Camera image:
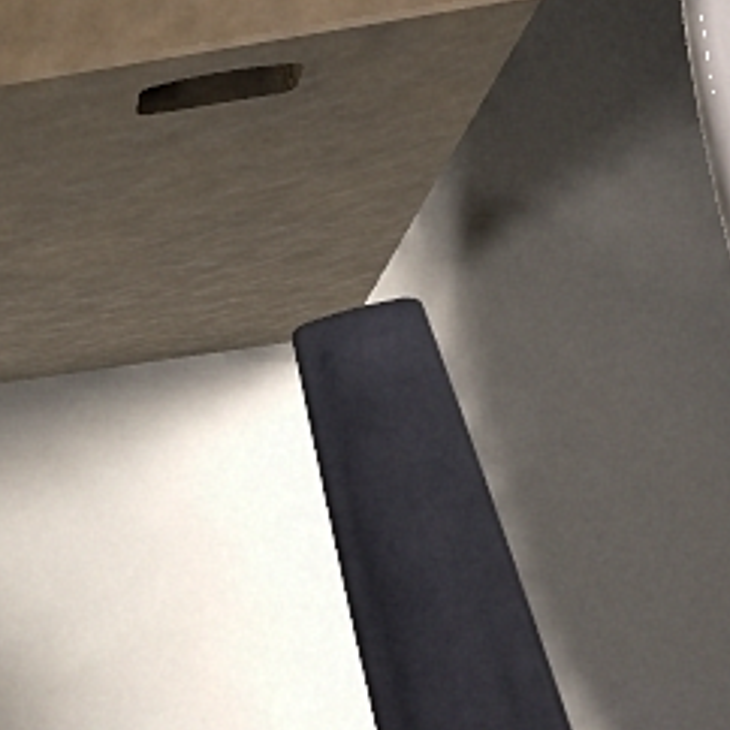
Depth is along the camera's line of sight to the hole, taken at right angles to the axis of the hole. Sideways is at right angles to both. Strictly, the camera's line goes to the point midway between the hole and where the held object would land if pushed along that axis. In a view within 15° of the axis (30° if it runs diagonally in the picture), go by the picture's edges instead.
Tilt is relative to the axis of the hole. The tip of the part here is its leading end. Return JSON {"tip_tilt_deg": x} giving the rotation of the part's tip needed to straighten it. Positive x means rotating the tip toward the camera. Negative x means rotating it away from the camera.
{"tip_tilt_deg": 10}

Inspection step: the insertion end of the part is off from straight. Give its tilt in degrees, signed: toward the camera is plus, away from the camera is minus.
-10°

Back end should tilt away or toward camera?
away

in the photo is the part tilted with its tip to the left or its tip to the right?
left

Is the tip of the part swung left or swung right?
It's swung left.

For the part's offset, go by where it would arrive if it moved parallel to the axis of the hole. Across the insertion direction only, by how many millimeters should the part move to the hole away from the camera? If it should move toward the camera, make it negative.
-2.4 mm

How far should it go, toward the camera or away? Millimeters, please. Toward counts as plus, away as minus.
+2.4 mm

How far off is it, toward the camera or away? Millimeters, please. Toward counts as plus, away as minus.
-2.4 mm

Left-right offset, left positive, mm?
-6.1 mm

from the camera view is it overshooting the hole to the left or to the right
to the right

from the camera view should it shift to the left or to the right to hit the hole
to the left

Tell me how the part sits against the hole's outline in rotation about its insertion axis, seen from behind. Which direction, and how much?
Counterclockwise, 12 degrees
